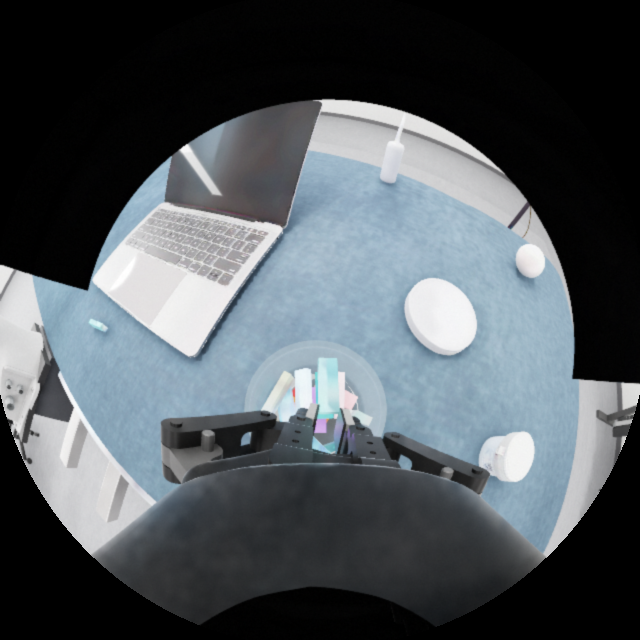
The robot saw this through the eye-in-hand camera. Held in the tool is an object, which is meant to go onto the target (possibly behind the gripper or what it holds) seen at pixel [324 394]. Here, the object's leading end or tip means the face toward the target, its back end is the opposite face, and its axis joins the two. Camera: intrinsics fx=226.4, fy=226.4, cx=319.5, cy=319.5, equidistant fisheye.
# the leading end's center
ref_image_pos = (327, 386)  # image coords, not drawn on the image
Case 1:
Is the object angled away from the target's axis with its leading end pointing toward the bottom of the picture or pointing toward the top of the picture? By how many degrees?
Can't tell exactly from this view: probably between 10° up and 19° down. I'd look again from closer, or from another side.
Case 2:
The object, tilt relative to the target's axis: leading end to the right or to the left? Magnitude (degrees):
Can't tell exactly from this view: probably between 13° left and 15° right. I'd look again from closer, or from another side.
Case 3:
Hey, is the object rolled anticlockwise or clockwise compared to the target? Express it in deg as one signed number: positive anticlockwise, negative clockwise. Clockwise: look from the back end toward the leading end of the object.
-2
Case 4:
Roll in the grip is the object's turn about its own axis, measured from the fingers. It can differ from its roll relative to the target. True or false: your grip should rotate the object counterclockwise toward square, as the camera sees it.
False
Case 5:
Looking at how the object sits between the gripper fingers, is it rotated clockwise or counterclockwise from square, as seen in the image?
Counterclockwise
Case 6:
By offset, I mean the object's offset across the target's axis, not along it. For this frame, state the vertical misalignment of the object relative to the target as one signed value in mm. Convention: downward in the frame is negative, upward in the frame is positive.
+2.1 mm
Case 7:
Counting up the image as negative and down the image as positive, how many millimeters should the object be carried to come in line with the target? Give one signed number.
+2.1 mm
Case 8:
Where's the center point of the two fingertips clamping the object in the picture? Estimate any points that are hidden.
(326, 422)
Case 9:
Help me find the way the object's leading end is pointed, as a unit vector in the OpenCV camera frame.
[-0.10, 0.55, 0.83]
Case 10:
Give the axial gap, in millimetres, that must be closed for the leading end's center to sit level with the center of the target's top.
Can't tell exactly from nearly end-on: roughly 21 to 42 mm. A look from the side would settle it.
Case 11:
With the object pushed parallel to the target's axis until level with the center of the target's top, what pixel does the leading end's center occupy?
(325, 392)
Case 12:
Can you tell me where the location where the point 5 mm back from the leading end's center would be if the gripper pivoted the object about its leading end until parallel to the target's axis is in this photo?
(328, 385)
